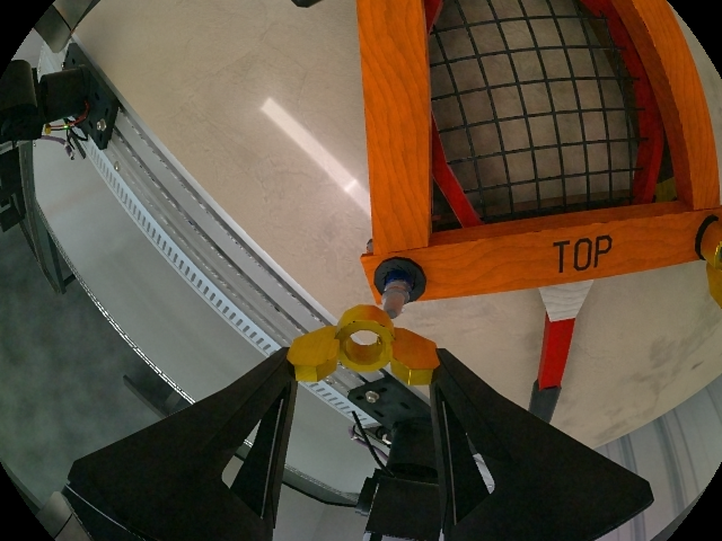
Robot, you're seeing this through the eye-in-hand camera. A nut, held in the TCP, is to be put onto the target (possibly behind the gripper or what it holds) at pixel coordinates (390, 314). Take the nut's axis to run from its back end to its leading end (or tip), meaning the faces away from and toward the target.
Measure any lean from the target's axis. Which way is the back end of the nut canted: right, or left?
It's canted right.
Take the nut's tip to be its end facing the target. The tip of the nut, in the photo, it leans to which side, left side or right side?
left
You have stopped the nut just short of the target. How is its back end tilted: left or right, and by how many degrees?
Right, 9°
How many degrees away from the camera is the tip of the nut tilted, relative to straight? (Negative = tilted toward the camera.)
18°
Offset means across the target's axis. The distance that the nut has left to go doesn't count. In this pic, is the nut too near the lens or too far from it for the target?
Too far
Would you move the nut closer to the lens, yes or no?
Yes
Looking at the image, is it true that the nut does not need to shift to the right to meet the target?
No
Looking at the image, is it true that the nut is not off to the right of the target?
Yes
